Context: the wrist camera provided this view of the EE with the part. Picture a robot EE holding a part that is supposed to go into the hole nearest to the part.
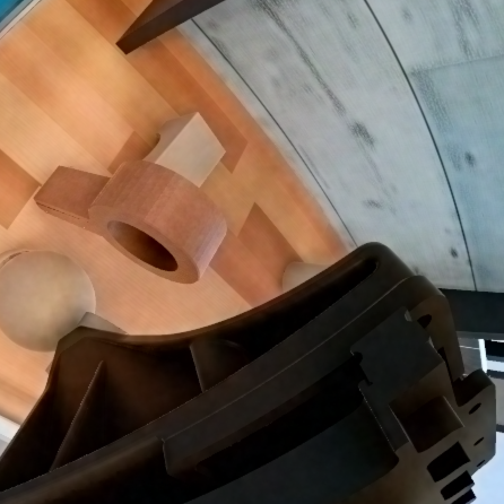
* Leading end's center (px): [117, 332]
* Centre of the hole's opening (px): [141, 247]
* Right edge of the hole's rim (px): [176, 269]
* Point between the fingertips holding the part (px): [98, 353]
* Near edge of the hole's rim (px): [148, 234]
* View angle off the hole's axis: 73 degrees
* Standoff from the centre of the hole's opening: 32 mm
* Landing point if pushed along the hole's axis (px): [160, 265]
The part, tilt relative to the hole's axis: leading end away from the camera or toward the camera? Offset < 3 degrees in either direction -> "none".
none
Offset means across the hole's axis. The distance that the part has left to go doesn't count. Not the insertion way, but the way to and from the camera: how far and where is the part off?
7 mm too far from the camera
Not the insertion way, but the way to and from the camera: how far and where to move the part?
7 mm closer to the camera
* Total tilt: 1 degree
